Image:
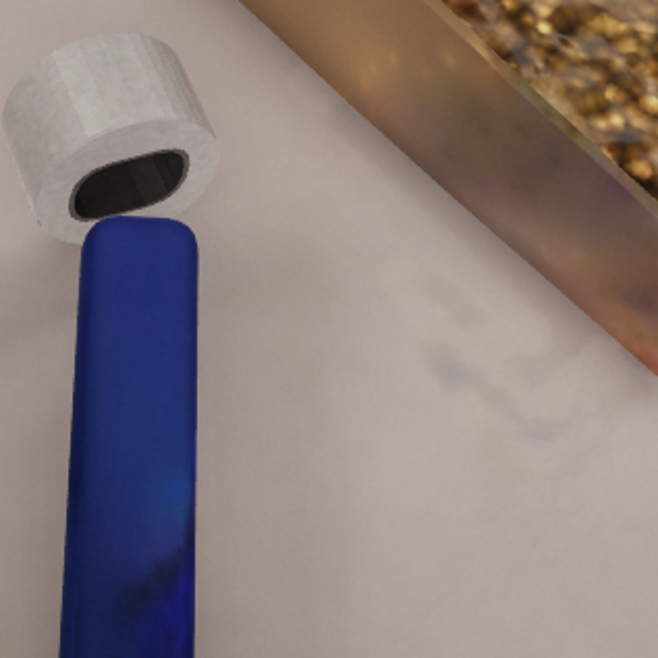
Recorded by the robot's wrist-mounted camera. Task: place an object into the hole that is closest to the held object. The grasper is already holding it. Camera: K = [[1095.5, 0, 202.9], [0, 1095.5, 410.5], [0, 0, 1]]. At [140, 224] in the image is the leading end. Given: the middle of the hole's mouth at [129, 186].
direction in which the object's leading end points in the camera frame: [0.01, -0.93, 0.36]
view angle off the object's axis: 59°
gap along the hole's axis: 9 mm
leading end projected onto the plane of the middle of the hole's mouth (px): [120, 178]

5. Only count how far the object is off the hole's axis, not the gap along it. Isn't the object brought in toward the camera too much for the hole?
Yes

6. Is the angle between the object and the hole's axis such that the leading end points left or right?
right

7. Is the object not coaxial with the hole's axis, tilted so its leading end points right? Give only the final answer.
yes
